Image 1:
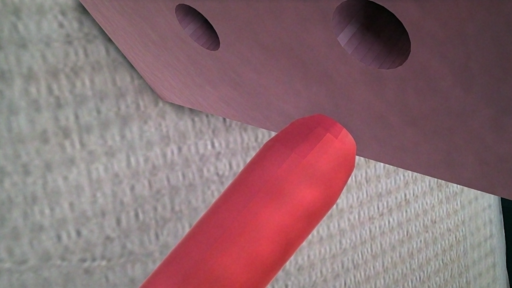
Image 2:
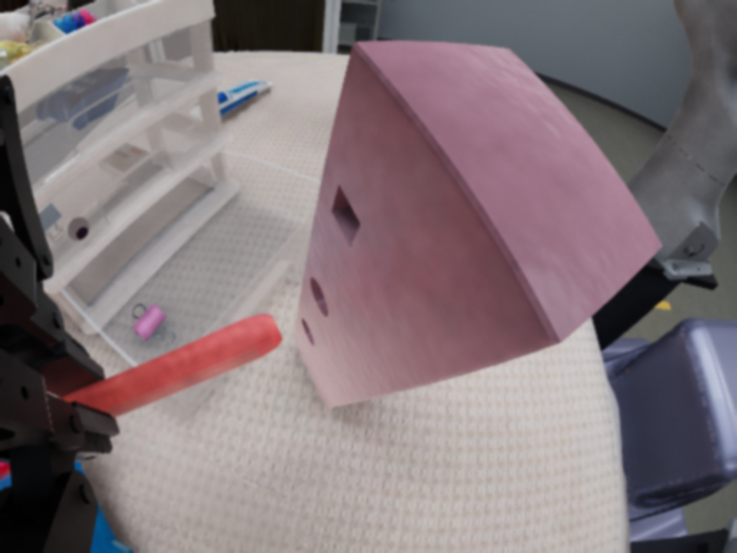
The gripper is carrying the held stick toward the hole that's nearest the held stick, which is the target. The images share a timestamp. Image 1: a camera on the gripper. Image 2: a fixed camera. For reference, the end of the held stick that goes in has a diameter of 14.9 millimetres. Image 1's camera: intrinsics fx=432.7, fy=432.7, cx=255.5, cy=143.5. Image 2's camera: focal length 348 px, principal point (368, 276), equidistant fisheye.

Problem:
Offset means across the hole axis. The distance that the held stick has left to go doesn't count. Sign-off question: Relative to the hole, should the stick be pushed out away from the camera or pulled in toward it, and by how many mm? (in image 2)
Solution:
Out away from the camera, 3.5 mm
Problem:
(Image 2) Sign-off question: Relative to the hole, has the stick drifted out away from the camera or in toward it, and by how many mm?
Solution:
In toward the camera, 3.5 mm
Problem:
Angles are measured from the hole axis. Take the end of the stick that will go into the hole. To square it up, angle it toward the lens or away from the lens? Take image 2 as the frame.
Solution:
Away from the lens
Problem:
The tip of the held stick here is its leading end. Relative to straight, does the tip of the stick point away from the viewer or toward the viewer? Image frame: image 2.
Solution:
toward
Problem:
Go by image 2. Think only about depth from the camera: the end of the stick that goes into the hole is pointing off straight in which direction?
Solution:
Toward the camera
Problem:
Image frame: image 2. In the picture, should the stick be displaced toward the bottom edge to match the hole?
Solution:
No
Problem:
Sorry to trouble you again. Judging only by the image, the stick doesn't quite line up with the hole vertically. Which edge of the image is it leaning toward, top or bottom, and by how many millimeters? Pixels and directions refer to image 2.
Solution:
Bottom, 4.7 mm
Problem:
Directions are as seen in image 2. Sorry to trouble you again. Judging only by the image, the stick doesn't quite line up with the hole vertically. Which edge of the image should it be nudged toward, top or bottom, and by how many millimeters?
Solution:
Top, 4.7 mm
